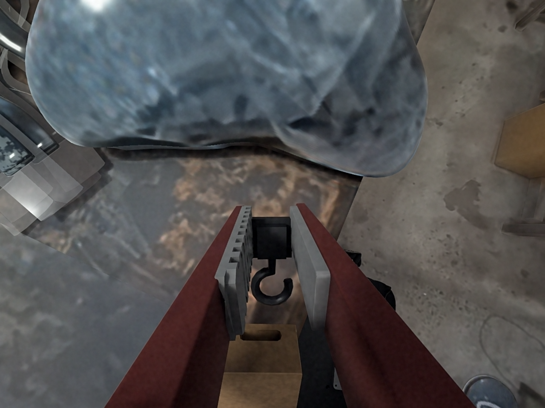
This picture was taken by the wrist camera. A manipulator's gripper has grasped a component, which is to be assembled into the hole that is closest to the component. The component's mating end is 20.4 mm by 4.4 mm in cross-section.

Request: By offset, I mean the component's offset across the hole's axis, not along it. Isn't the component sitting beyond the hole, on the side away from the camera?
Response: Yes
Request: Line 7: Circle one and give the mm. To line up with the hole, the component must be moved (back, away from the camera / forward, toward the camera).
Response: Forward, toward the camera, 3.0 mm
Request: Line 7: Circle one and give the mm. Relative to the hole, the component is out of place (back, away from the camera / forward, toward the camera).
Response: Back, away from the camera, 3.0 mm
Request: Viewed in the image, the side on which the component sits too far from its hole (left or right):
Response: Right
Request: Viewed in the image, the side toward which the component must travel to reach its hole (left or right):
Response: Left
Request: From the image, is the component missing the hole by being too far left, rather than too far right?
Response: No
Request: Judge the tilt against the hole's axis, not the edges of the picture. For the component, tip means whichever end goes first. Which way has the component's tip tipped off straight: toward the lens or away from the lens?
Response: Toward the lens, by 10°.
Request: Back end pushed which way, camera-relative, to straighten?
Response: Toward the camera.
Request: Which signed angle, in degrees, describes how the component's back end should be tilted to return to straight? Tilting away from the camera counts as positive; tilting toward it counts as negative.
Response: -10°
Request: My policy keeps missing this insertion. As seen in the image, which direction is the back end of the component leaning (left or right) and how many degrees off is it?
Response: Left, 2 degrees
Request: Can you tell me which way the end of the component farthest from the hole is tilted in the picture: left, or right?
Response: Left
